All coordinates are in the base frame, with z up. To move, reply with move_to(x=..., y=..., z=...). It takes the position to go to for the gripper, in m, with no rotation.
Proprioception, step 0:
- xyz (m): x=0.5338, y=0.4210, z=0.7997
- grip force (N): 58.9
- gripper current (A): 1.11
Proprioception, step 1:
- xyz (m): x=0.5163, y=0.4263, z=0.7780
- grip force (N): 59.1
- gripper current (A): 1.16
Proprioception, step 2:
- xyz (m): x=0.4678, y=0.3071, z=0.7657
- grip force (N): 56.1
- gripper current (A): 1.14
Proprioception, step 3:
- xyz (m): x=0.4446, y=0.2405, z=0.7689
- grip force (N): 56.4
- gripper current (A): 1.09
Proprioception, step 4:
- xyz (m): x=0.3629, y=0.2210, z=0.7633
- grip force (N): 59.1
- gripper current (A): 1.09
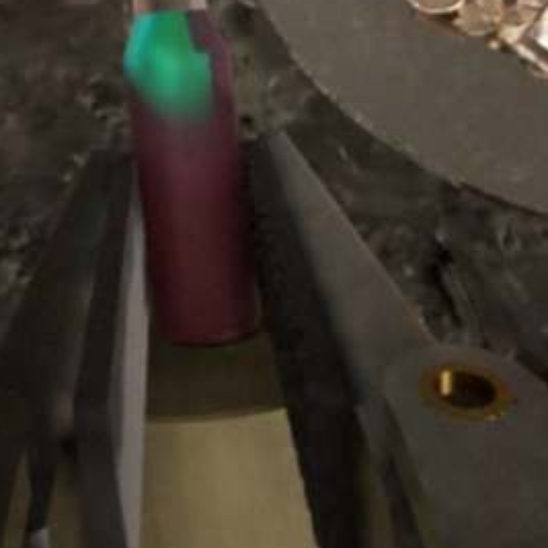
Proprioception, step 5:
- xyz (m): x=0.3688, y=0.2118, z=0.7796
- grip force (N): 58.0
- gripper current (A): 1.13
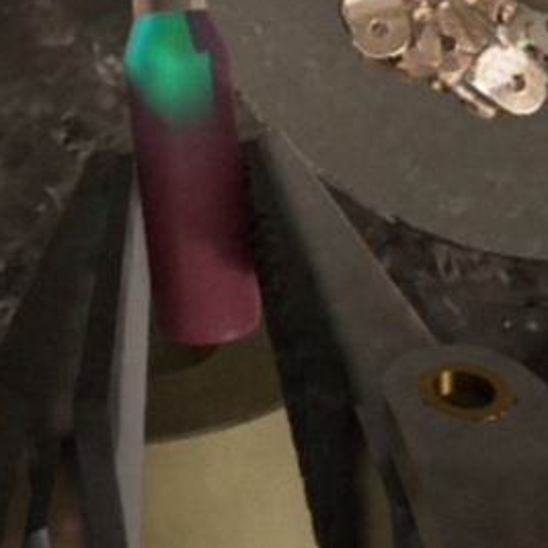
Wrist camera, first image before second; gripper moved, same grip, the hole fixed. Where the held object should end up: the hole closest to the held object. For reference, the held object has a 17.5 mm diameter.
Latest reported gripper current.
1.13 A
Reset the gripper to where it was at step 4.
move_to(x=0.3629, y=0.2210, z=0.7633)
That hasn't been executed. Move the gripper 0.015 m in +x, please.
move_to(x=0.3838, y=0.2118, z=0.7796)
